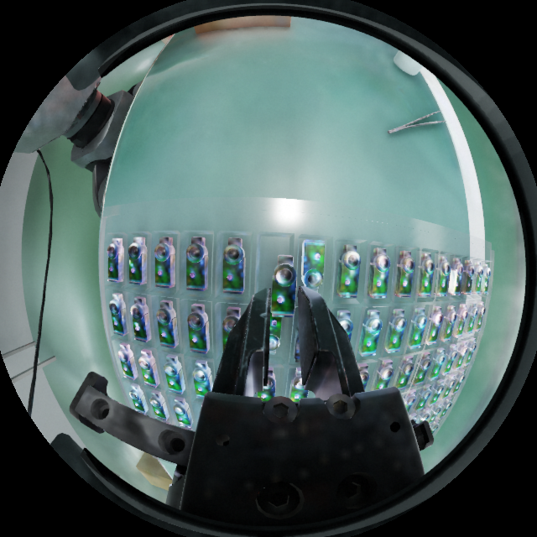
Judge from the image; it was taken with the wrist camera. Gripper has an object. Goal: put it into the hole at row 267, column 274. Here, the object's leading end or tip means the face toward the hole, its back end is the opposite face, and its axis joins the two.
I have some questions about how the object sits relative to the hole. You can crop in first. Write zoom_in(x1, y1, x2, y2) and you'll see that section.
zoom_in(210, 180, 410, 380)
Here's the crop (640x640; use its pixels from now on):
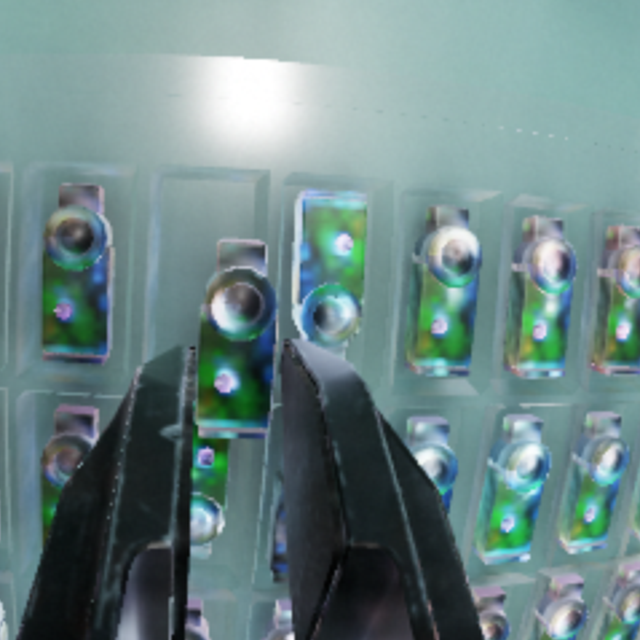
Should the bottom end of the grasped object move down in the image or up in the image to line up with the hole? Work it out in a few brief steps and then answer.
Leading end at (236, 333), hole at (205, 279)
Gap along the axis ≈ 4.7 mm
Pushed straight in, it lands at (234, 329)
Its miss has a component of 49.9 px down in the image
Scale that way ≈ 5.5 px/mm
Offset = 49.9 / 5.5 = 9.1 mm
Final answer: Up
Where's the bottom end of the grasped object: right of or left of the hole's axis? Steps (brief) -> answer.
Leading end at (236, 333), hole at (205, 279)
Gap along the axis ≈ 4.7 mm
Pushed straight in, it lands at (234, 329)
Its miss has a component of 28.8 px right
Scale that way ≈ 5.5 px/mm
Offset = 28.8 / 5.5 = 5.2 mm
Final answer: Right
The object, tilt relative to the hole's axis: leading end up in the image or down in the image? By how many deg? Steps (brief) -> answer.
Leading end at (236, 333)
10 mm back along its center line: (239, 347)
If it were straight, that would be at (240, 342)
The difference has a component of 4.9 px down in the image
At about 6.21 px/mm, that's 4.9 / 6.21 = 0.8 mm
Its back end leans asin(0.8 / 10) = 5° that way, so its leading end points up in the image
Final answer: Up, 5 degrees
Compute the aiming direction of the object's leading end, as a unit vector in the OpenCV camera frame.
[0.02, -0.15, 0.99]
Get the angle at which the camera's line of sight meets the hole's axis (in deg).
4 degrees
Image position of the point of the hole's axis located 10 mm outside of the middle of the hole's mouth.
(207, 283)
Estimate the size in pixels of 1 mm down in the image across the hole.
5.5
